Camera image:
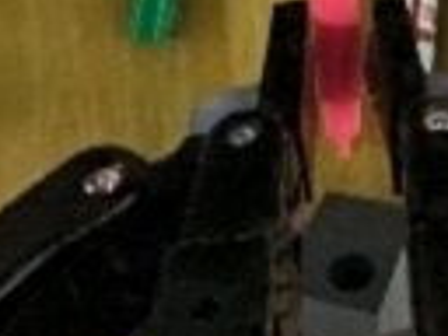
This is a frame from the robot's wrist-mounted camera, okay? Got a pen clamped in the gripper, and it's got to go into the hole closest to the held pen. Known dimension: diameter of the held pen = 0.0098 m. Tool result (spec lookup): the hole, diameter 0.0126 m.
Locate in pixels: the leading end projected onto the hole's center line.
(343, 156)
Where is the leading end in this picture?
(345, 156)
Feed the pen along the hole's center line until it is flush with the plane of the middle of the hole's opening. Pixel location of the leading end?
(352, 271)
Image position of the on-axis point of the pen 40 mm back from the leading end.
(334, 17)
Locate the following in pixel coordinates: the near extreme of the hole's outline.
(352, 291)
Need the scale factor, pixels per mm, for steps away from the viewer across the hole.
3.0
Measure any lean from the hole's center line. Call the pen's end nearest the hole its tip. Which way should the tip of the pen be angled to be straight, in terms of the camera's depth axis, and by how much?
Toward the camera, 8.9°
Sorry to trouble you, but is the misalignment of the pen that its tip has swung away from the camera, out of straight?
Yes
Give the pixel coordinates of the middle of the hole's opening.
(351, 271)
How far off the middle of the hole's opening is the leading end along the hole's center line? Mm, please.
36.3 mm
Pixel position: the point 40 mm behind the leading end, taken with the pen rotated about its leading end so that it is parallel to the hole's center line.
(335, 4)
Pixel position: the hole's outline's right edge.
(375, 269)
